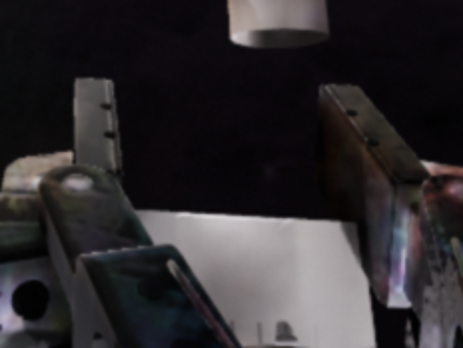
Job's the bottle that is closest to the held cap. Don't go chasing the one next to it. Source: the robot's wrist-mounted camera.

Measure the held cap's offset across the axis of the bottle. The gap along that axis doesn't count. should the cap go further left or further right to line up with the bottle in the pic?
further right
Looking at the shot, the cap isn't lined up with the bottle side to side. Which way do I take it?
Right
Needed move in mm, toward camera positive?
3.4 mm
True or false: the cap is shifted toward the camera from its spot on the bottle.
False
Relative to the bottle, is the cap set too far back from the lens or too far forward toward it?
Too far back from the lens, 3.4 mm.
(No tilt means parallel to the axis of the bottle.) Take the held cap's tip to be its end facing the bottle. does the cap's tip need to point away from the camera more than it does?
no
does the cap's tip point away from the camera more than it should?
yes
